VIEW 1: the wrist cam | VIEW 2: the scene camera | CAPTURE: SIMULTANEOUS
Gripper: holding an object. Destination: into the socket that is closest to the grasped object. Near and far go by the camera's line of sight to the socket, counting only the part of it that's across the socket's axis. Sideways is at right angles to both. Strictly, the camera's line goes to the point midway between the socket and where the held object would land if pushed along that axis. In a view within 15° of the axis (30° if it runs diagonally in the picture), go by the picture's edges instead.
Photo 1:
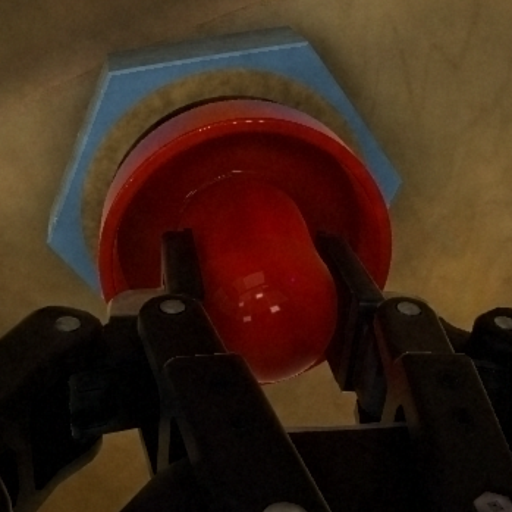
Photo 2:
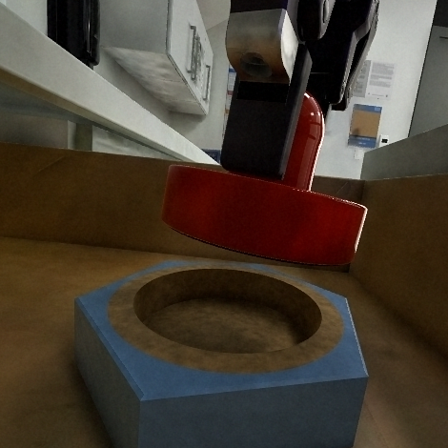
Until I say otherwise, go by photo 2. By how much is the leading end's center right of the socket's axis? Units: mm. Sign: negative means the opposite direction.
8
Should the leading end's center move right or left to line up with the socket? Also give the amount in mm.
8 mm left
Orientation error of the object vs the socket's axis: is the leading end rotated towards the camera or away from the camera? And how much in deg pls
1° towards
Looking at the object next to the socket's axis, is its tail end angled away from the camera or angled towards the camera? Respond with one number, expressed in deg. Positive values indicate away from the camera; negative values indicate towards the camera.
1
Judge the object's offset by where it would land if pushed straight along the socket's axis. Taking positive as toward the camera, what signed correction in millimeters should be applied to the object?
-1 mm
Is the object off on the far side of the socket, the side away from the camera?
No
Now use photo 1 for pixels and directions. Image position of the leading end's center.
(239, 233)
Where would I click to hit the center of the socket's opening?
(229, 212)
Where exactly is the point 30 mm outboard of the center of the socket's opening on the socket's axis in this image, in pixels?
(247, 261)
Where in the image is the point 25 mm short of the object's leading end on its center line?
(253, 275)
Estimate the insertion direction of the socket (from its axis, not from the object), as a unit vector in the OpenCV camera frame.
[-0.08, -0.46, 0.88]
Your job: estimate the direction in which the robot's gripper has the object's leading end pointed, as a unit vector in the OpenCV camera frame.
[-0.03, -0.39, 0.92]
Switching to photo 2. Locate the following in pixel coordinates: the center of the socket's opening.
(230, 297)
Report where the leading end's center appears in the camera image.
(256, 236)
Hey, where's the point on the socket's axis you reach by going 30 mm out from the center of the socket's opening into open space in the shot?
(238, 227)
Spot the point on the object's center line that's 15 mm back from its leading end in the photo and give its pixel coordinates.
(264, 199)
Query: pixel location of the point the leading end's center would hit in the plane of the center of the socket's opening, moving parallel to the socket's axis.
(248, 299)
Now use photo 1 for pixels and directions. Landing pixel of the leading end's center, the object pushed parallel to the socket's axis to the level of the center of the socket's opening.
(222, 191)
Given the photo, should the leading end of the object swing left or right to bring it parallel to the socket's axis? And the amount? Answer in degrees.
1° left
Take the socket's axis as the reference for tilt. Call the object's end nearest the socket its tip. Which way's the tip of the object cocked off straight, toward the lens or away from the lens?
Away
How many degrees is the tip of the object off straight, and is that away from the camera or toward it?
5°, away from the camera
